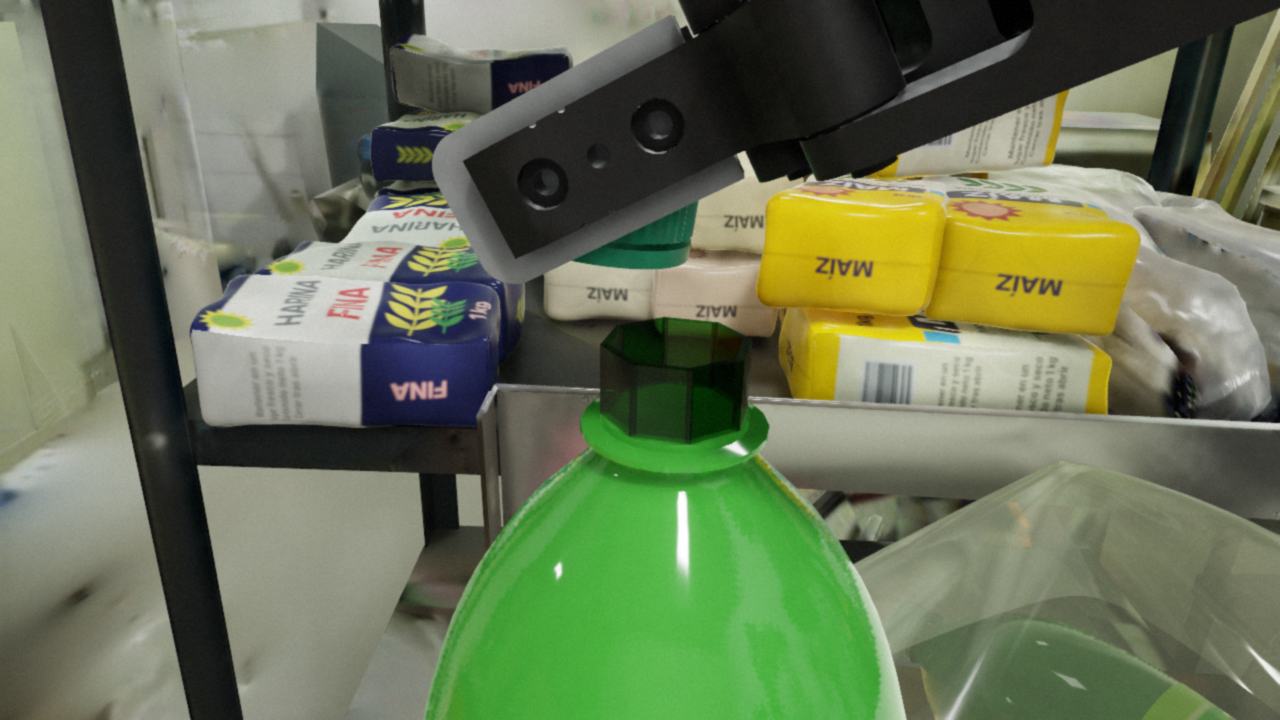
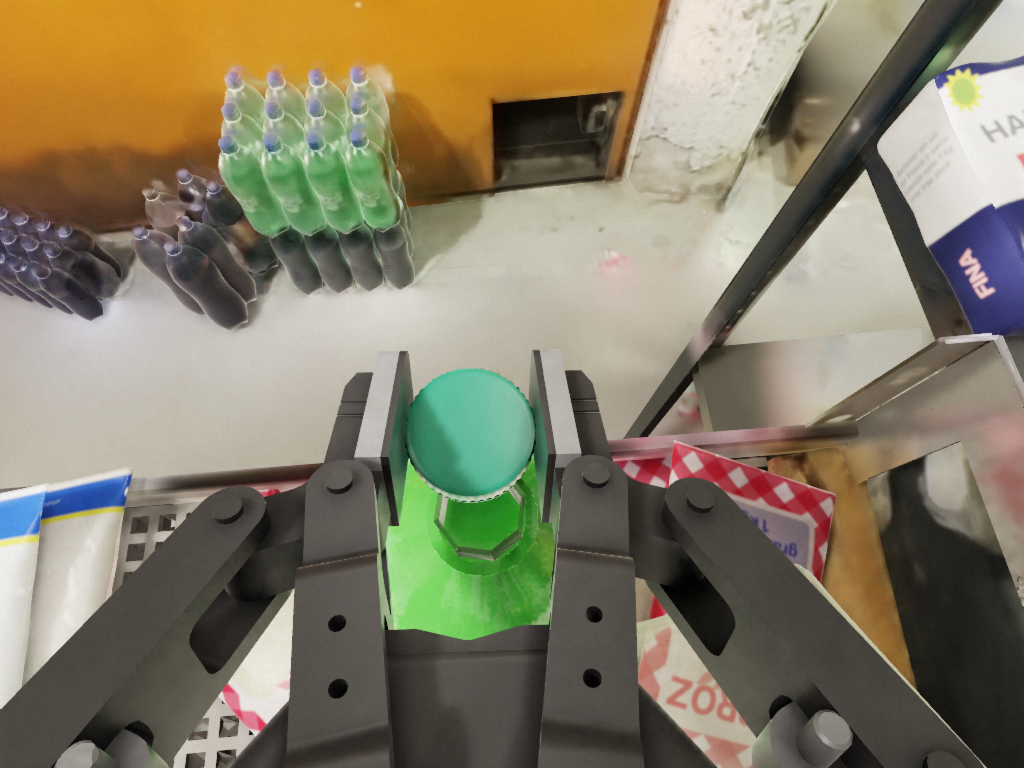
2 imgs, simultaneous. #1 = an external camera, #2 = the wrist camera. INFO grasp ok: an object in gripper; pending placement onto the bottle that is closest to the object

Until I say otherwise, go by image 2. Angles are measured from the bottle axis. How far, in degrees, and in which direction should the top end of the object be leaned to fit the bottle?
2° to the left
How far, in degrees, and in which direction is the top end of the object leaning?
2° to the right
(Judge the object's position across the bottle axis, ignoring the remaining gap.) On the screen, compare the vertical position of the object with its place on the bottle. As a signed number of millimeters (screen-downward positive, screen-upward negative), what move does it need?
+14.2 mm
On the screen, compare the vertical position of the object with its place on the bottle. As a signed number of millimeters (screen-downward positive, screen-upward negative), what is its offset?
-14.2 mm
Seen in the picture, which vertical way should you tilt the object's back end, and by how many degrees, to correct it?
Up, 9°
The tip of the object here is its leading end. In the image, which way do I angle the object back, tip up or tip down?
Tip down
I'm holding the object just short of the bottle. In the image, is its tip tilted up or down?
Up
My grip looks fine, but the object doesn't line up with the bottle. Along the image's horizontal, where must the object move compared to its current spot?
To the right of it.
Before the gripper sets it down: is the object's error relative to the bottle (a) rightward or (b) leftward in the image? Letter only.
b
